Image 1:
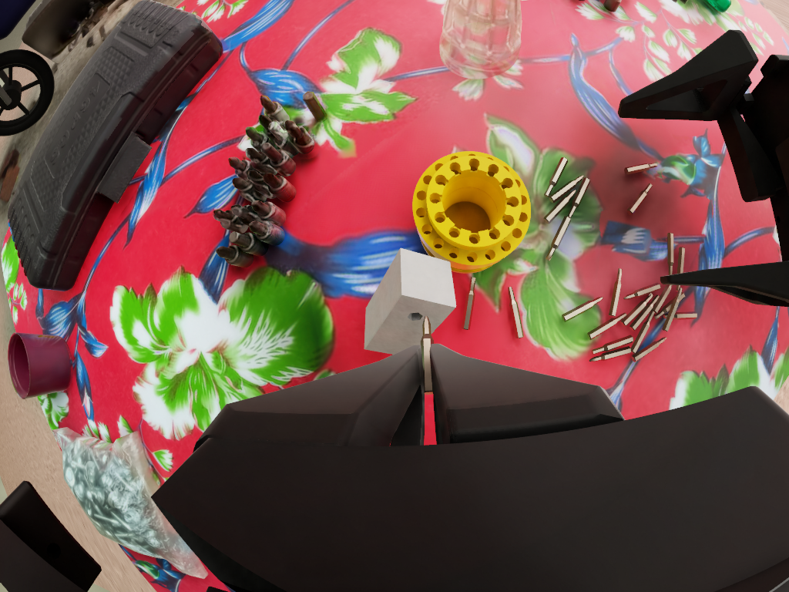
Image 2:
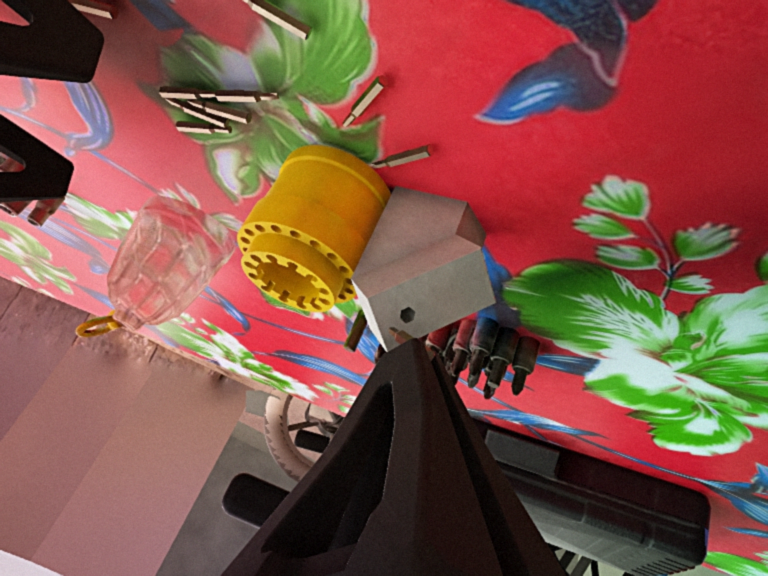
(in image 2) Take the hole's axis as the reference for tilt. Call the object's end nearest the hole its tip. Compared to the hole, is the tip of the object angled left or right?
Left.
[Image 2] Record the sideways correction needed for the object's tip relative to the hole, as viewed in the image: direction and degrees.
Right, 6°
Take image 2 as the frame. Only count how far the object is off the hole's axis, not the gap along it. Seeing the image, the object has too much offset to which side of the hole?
The left
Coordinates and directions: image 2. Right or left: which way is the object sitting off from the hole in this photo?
left
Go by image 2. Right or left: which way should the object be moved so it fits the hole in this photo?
right
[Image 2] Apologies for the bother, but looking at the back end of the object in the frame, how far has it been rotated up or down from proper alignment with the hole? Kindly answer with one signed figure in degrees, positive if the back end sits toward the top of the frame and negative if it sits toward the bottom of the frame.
+4°
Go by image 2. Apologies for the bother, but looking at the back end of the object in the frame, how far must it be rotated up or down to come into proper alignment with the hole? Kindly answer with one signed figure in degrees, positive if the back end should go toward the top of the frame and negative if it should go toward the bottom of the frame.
-4°
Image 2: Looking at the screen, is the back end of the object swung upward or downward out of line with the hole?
upward
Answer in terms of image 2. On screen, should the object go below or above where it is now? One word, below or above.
above
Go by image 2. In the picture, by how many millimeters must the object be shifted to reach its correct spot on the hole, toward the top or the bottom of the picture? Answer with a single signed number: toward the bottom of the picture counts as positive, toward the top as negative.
-2.1 mm
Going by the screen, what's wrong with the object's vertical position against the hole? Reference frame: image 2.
It's low
